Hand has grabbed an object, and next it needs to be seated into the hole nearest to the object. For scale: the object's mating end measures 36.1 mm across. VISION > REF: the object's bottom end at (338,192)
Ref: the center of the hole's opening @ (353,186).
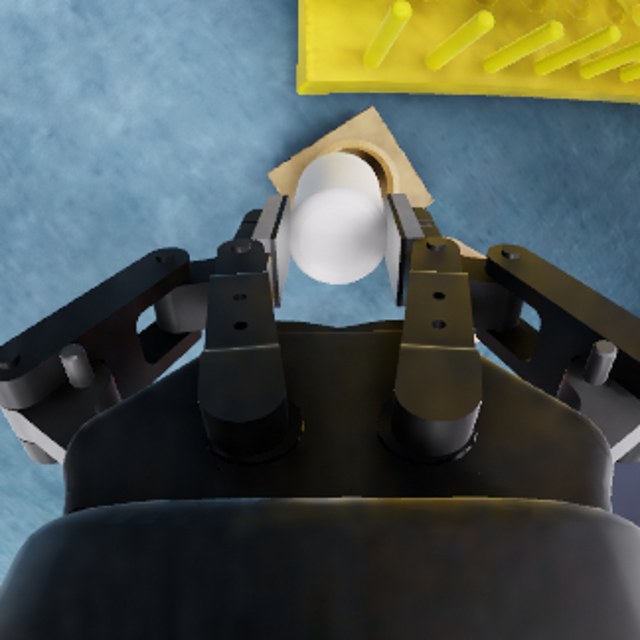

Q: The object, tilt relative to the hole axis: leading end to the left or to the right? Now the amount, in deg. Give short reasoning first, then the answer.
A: Leading end at (338,192)
50 mm back along its center line: (340,230)
If it were straight, that would be at (352,197)
The difference has a component of 12.2 px to the left
At about 3.02 px/mm, that's 12.2 / 3.02 = 4.0 mm
Its rear end leans asin(4.0 / 50) = 5° that way, so its leading end points to the right
Answer: Right, 5°
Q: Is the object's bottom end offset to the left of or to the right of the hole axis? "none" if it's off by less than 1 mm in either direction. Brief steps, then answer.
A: Leading end at (338,192), hole at (353,186)
Gap along the axis ≈ 4.2 mm
Pushed straight in, it lands at (337,192)
Its miss has a component of 16.2 px to the left
Scale that way ≈ 2.22 px/mm
Offset = 16.2 / 2.22 = 7.3 mm
Answer: Left
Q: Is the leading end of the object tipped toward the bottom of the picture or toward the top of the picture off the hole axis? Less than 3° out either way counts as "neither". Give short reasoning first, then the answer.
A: Leading end at (338,192)
50 mm back along its center line: (340,230)
If it were straight, that would be at (352,197)
The difference has a component of 33.4 px toward the bottom of the picture
At about 3.03 px/mm, that's 33.4 / 3.03 = 11.0 mm
Its rear end leans asin(11.0 / 50) = 13° that way, so its leading end points toward the top of the picture
Answer: Up
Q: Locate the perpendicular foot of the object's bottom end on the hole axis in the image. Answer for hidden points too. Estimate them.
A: (354,187)
